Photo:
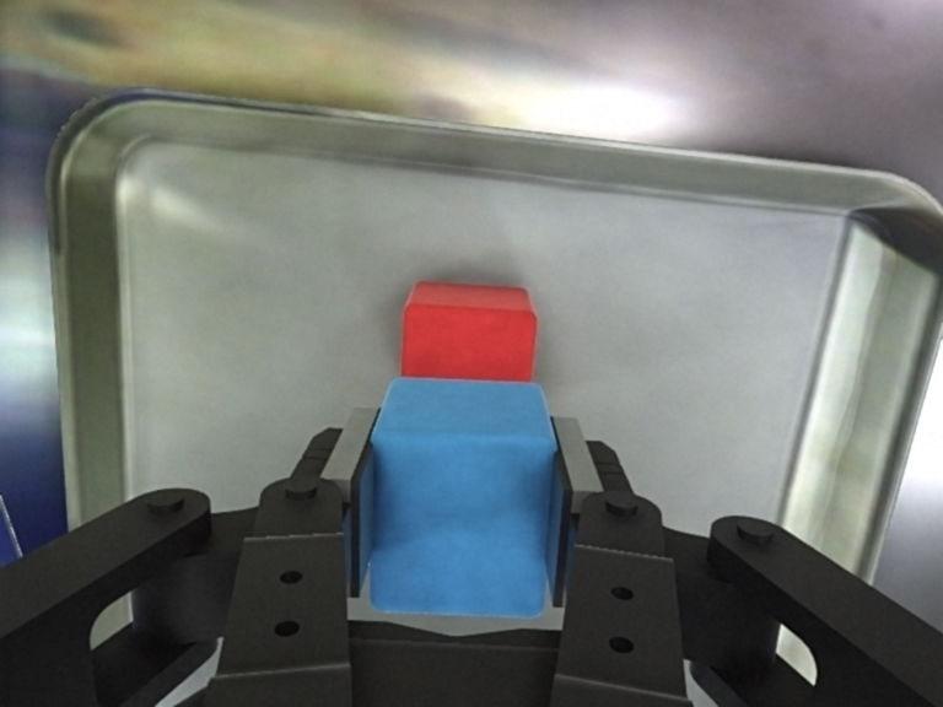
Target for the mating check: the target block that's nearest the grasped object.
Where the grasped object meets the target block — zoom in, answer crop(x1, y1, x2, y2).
crop(200, 270, 580, 650)
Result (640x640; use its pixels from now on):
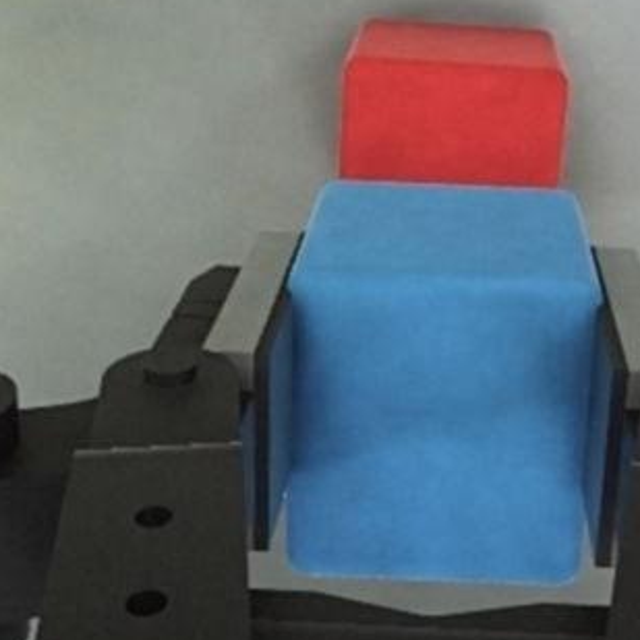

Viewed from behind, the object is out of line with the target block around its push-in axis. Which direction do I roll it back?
Clockwise

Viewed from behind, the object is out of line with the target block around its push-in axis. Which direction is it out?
Counterclockwise

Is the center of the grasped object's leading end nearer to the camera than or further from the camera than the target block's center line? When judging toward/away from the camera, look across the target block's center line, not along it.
further

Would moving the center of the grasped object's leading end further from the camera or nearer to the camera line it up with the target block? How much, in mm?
nearer, 7.3 mm

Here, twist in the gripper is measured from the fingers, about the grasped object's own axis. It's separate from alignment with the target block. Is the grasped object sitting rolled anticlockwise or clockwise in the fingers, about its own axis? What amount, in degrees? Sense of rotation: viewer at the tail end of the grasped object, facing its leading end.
0°

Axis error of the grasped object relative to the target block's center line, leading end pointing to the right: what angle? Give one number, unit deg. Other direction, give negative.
0
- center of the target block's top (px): (448, 186)
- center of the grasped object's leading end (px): (444, 311)
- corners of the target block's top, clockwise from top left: (345, 61), (568, 76), (546, 305), (335, 291)
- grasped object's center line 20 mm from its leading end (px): (441, 378)
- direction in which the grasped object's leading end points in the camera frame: [0.01, -0.28, 0.96]
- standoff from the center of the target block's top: 32.3 mm
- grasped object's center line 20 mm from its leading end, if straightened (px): (442, 379)
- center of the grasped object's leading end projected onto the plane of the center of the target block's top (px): (447, 229)
